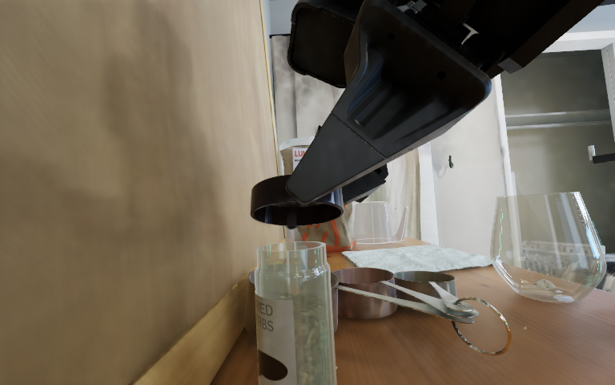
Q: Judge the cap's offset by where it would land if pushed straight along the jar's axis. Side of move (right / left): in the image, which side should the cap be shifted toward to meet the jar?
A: Left
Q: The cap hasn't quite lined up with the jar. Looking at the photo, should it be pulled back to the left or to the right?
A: It should be pulled back to the left.
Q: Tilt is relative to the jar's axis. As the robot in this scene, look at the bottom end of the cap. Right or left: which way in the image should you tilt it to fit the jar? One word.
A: right
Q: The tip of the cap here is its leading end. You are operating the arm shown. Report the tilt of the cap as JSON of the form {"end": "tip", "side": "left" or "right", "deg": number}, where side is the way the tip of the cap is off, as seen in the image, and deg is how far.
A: {"end": "tip", "side": "left", "deg": 2}
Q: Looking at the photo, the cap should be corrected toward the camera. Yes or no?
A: No
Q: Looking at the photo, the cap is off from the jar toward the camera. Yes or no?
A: Yes
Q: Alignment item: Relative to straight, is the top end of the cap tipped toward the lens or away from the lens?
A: The top end is tipped 16° away from the lens.
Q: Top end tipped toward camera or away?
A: away
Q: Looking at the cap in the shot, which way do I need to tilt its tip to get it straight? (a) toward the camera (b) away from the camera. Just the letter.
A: b
